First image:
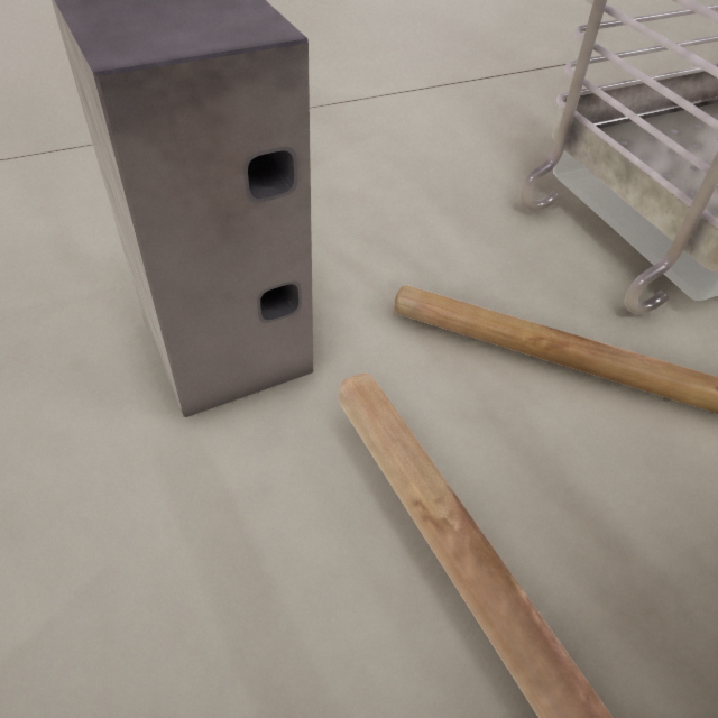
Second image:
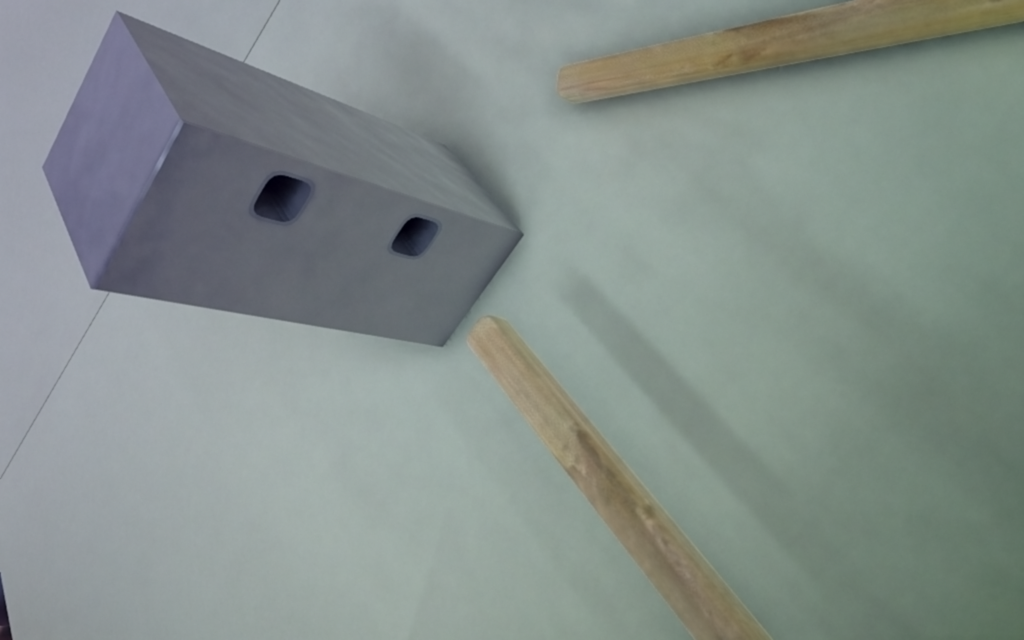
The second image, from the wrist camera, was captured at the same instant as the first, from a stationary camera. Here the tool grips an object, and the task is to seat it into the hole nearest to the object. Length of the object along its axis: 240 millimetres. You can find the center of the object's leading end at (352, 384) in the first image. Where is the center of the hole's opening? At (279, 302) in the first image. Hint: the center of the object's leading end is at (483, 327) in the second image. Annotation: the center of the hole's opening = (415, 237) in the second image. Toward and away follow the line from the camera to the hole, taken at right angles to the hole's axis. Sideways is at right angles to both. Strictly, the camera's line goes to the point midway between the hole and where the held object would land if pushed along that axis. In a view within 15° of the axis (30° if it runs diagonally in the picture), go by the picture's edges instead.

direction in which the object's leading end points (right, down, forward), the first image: [-0.47, -0.67, 0.57]
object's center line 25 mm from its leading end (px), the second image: (560, 423)
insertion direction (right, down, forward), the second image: [-0.52, -0.65, 0.56]

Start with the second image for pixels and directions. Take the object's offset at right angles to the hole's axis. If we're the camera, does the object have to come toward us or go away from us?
away from us

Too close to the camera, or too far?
Too close.
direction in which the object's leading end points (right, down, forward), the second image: [-0.53, -0.64, 0.56]
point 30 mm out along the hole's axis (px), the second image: (487, 331)
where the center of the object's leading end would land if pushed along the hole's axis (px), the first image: (287, 285)
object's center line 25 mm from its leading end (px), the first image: (419, 484)
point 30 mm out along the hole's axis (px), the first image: (337, 394)

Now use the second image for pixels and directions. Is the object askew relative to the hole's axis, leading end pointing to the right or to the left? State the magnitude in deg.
1° left
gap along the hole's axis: 32.0 mm
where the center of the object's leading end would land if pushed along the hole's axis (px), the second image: (405, 224)
